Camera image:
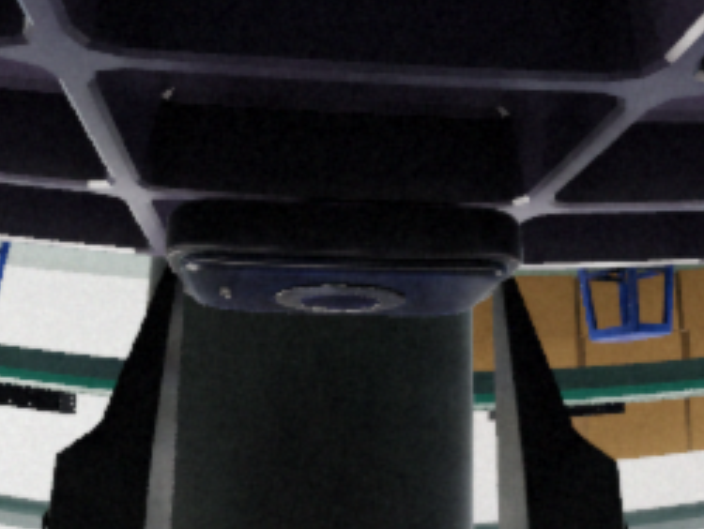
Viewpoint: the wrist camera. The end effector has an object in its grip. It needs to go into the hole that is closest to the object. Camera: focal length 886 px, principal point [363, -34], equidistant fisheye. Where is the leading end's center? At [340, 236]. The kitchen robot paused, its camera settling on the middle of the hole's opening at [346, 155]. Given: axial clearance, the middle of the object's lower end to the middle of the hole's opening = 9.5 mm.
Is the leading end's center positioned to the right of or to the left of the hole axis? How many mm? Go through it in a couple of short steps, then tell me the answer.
Leading end at [340, 236], hole at [346, 155]
Gap along the axis ≈ 9.5 mm
Pushed straight in, it lands at [341, 178]
Its miss has a component of 4.5 px left
Scale that way ≈ 6.54 px/mm
Offset = 4.5 / 6.54 = 0.7 mm
So: Left, 0.7 mm
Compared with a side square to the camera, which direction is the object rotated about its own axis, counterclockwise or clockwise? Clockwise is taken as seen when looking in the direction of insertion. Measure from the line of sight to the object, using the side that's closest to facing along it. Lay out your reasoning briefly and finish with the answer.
Across its leading end, its midline runs from [176, 227] to [501, 239]
Square to the camera, that would run from [178, 230] to [503, 236]
So it's rolled about 4° clockwise
So: Clockwise
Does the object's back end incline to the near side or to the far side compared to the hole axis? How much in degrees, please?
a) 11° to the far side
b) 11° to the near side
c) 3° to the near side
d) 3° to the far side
c
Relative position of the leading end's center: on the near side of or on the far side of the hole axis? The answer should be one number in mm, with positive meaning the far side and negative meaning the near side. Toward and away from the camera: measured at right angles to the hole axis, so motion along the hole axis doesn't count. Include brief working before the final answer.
Leading end at [340, 236], hole at [346, 155]
Gap along the axis ≈ 9.5 mm
Pushed straight in, it lands at [341, 178]
Its miss has a component of 23.0 px to the far side
Scale that way ≈ 1.87 px/mm
Offset = 23.0 / 1.87 = 12.3 mm
So: 12.3
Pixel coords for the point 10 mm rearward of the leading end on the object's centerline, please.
[339, 298]
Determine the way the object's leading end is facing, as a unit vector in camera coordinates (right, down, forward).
[0.00, -0.84, 0.55]
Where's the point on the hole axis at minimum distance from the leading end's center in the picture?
[345, 218]
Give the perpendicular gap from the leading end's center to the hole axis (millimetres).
12.3 mm
